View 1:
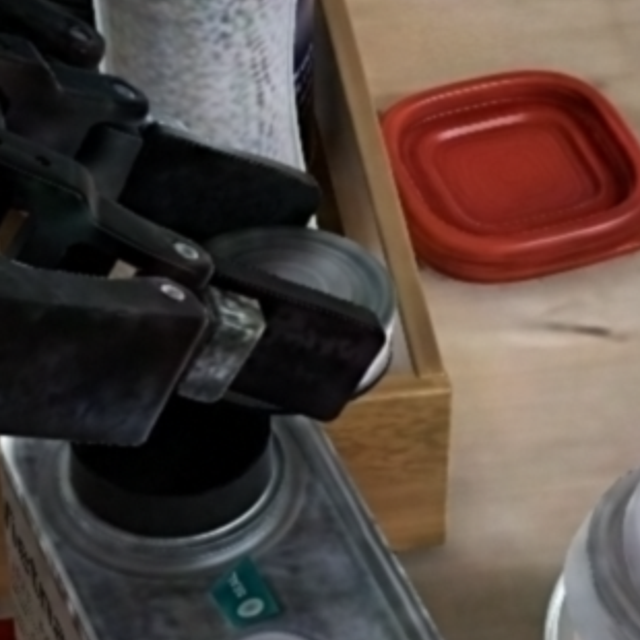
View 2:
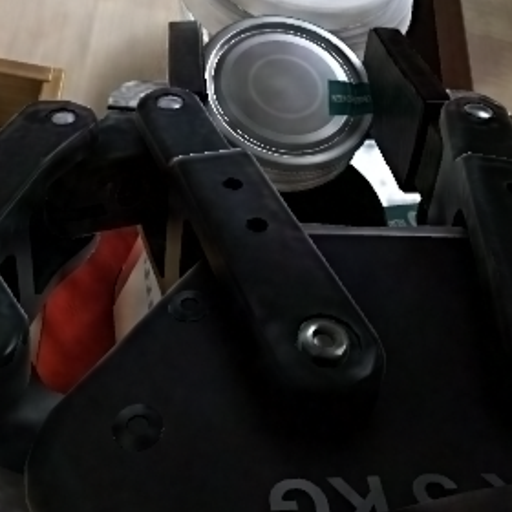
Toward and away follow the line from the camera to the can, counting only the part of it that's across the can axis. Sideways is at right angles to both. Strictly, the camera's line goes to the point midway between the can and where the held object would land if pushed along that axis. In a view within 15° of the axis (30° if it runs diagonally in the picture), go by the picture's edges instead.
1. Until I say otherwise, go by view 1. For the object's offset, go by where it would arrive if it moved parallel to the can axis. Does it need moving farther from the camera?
No.
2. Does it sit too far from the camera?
Yes.
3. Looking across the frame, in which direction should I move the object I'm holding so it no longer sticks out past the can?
To the left.
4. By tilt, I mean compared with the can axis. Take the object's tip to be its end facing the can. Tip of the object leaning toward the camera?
Yes
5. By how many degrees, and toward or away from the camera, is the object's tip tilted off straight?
6 degrees, toward the camera.
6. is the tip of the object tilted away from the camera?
no
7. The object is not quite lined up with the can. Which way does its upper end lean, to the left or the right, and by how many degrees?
To the right, 2°
